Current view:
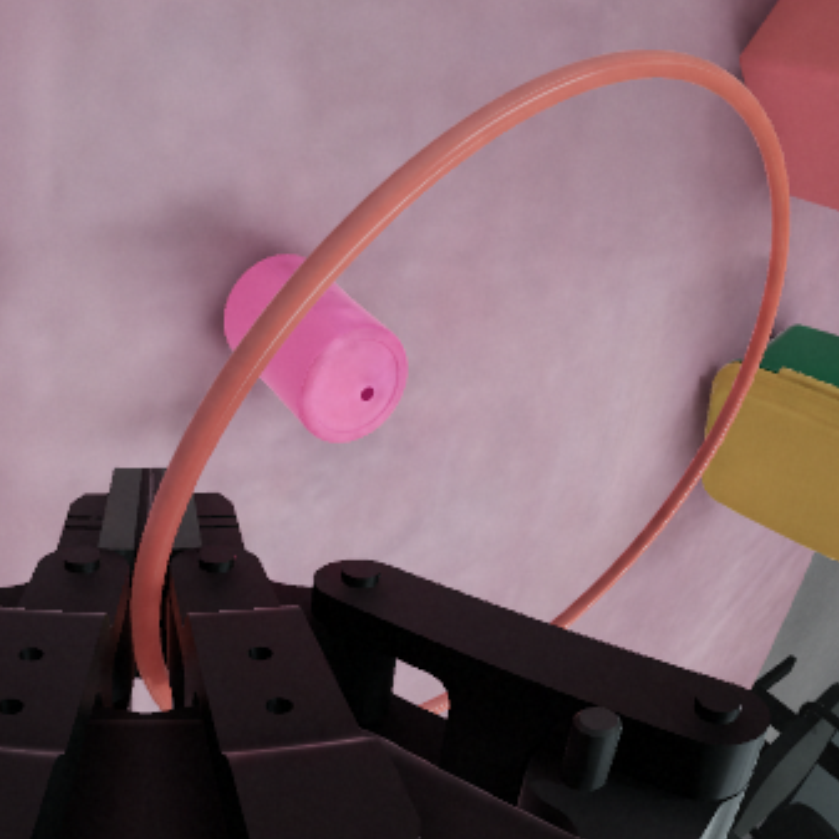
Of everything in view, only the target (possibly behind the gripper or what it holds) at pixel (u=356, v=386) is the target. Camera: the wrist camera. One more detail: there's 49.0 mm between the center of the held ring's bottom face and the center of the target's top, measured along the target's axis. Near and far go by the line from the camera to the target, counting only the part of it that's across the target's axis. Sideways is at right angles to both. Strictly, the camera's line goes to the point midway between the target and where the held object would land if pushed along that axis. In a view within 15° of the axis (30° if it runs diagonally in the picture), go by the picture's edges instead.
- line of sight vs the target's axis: 41.6 deg
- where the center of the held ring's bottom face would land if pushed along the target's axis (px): [377, 359]

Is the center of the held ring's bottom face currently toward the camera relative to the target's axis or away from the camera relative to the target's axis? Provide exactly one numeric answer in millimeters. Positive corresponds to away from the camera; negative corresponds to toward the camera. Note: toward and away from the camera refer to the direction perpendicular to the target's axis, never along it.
0.0

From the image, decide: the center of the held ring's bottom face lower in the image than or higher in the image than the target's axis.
higher

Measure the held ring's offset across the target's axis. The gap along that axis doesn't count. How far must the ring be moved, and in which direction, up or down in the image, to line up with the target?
7.4 mm down

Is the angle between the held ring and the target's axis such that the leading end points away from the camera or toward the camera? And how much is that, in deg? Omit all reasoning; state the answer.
8.7 deg toward

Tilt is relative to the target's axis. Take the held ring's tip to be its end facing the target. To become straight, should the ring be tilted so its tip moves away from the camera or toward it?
It should be tilted so its tip moves away from the camera.
